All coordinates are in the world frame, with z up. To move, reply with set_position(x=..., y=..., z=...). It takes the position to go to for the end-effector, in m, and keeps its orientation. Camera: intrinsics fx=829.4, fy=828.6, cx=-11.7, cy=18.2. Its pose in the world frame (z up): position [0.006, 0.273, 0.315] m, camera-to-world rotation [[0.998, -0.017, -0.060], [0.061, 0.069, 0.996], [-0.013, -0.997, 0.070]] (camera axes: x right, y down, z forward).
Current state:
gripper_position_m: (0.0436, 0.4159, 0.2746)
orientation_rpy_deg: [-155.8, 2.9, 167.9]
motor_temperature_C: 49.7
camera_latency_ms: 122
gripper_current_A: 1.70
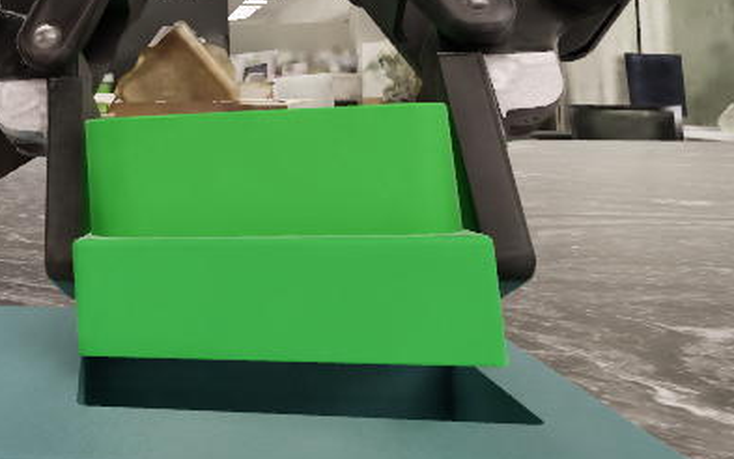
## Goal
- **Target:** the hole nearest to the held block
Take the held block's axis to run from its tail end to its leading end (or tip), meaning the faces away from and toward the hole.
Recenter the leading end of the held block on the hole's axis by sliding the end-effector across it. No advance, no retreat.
set_position(x=0.0436, y=0.4139, z=0.2746)
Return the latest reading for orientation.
[-155.8, 2.9, 167.9]
